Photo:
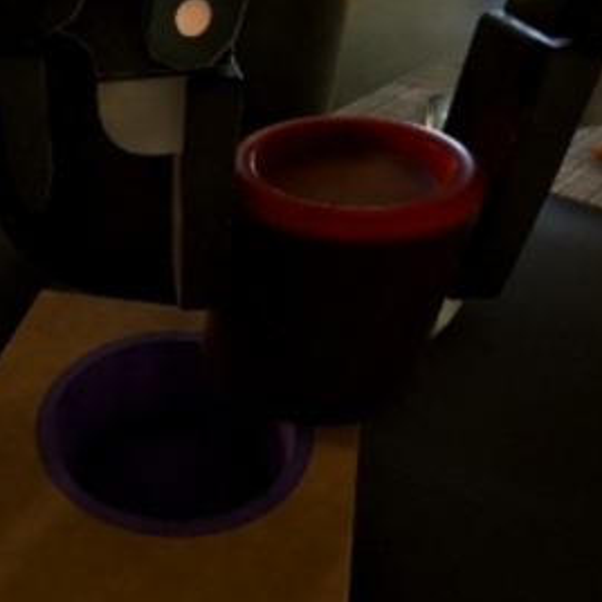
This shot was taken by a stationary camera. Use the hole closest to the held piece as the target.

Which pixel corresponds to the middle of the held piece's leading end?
[303, 353]
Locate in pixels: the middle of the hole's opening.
[170, 418]
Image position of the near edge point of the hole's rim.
[149, 518]
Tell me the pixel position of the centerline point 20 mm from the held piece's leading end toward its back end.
[322, 265]
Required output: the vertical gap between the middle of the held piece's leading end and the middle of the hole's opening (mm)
0
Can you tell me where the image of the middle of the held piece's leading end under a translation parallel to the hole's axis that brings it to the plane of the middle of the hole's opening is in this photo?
[303, 355]
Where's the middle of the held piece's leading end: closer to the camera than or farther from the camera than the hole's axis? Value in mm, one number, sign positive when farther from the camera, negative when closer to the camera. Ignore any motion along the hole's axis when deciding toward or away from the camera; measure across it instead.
21
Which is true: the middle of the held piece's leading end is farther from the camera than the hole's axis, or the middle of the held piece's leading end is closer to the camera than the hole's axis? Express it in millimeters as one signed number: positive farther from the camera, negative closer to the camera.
21
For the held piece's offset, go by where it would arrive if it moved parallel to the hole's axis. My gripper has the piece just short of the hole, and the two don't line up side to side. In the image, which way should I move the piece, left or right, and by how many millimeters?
Left, 22 mm
